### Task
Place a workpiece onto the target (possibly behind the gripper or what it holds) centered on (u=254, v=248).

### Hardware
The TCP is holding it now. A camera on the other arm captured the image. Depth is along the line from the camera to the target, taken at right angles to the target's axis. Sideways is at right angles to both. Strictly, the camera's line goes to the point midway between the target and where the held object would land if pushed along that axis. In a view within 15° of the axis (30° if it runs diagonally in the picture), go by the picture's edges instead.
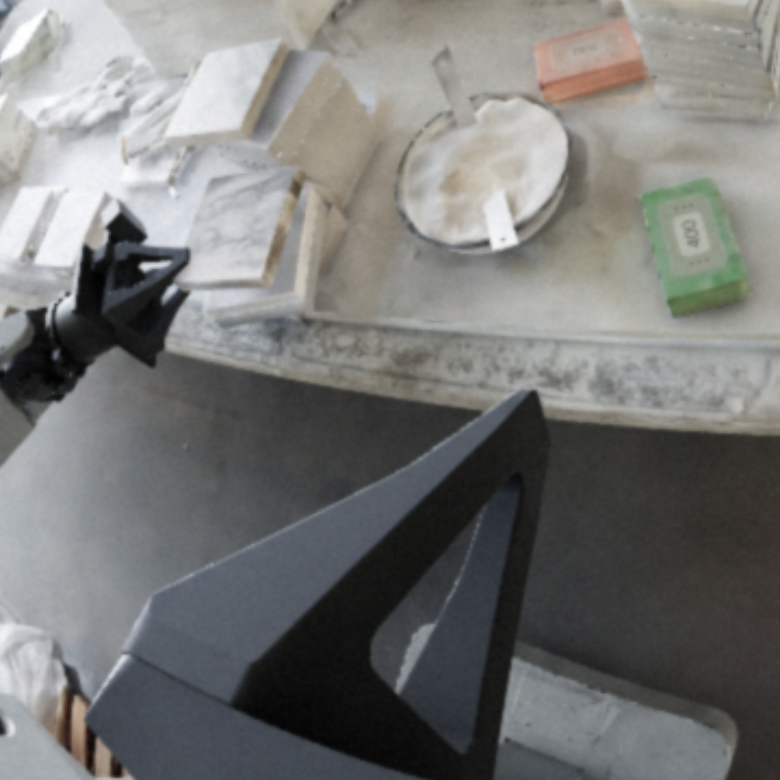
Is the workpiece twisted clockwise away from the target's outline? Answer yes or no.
Yes
